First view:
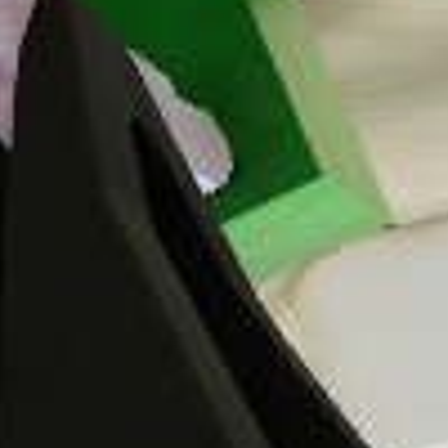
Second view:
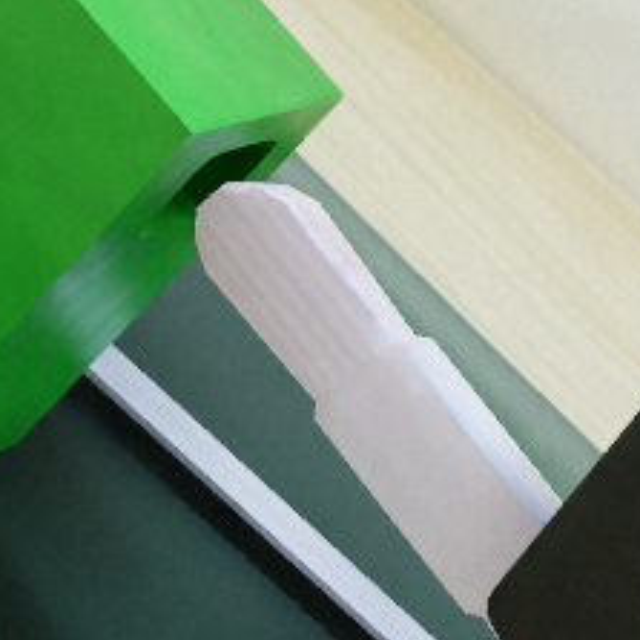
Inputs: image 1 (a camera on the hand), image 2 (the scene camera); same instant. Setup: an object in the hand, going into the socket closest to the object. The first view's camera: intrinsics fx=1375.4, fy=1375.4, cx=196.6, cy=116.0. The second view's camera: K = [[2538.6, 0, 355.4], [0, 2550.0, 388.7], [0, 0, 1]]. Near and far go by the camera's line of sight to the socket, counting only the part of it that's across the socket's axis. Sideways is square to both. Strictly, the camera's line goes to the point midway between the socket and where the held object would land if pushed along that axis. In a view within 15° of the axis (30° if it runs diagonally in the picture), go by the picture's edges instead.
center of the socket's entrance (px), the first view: (179, 163)
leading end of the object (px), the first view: (186, 168)
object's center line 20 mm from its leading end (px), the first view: (127, 133)
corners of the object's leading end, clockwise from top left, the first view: (138, 153), (227, 131), (235, 183), (145, 204)
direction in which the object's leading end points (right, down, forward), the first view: [0.35, 0.24, 0.91]
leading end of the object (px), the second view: (231, 196)
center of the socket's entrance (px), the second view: (209, 188)
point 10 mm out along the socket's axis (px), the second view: (279, 269)
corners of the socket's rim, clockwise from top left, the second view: (211, 154), (285, 135), (206, 219), (130, 242)
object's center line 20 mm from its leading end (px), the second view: (366, 368)
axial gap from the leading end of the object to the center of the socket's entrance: 2.4 mm
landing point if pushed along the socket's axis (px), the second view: (214, 177)
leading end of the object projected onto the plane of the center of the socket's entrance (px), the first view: (192, 171)

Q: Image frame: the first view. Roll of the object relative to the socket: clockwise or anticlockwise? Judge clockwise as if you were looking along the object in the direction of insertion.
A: clockwise

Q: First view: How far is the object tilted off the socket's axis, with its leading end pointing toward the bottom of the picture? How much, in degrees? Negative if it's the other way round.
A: 2

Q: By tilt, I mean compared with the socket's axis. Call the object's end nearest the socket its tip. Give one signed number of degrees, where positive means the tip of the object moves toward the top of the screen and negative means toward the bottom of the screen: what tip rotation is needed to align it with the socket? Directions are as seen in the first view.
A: 2

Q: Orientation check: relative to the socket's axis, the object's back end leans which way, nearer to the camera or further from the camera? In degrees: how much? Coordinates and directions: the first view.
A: 2 degrees further

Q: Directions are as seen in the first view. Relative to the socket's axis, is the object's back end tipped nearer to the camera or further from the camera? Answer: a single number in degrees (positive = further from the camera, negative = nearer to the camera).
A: 2

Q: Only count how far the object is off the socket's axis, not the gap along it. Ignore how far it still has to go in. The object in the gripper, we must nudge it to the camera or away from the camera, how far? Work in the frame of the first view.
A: Away from the camera, 2.2 mm.

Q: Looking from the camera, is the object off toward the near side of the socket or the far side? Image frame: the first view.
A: Near side
